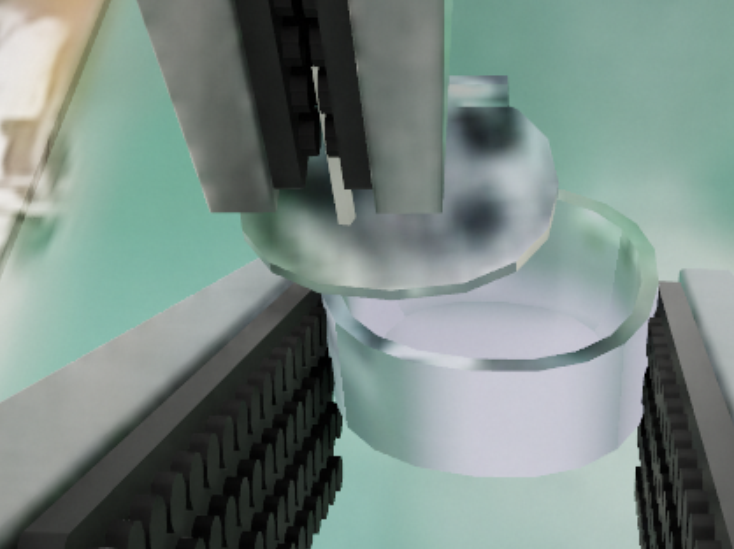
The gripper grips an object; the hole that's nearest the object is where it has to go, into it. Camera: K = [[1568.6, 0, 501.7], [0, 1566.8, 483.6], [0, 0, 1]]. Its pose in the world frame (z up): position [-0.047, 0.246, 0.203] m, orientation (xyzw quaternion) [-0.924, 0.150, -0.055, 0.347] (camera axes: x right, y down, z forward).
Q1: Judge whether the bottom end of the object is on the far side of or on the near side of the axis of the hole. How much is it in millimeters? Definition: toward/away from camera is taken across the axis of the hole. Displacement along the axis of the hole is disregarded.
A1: Near side, 1.1 mm

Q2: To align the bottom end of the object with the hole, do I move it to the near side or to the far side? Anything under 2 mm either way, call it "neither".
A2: neither

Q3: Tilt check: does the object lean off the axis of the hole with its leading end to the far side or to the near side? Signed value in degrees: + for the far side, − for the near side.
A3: +10

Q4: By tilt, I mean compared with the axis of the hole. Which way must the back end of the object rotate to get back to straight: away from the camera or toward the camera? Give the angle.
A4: Away from the camera, 10°

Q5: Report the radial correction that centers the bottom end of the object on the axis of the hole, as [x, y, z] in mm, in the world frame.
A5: [6.8, -0.8, 0.0]

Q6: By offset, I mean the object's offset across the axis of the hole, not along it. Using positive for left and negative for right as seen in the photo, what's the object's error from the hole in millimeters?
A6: +6.8 mm

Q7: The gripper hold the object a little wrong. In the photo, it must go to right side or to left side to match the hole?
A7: Right side

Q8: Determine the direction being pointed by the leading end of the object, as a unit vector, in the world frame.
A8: [0.08, 0.17, -0.98]

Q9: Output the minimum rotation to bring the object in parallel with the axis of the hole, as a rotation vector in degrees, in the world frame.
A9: [-10, 4, 0]

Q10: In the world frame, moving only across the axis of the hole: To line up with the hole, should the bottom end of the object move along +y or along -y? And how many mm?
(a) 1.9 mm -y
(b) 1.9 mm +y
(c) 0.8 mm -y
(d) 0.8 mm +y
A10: c
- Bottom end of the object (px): [398, 193]
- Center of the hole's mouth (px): [489, 272]
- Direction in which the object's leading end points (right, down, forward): [0.02, 0.51, 0.86]
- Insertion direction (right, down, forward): [0.00, 0.66, 0.75]
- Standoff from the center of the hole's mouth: 9.1 mm
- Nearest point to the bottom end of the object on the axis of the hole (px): [488, 182]
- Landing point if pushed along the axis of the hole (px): [404, 284]
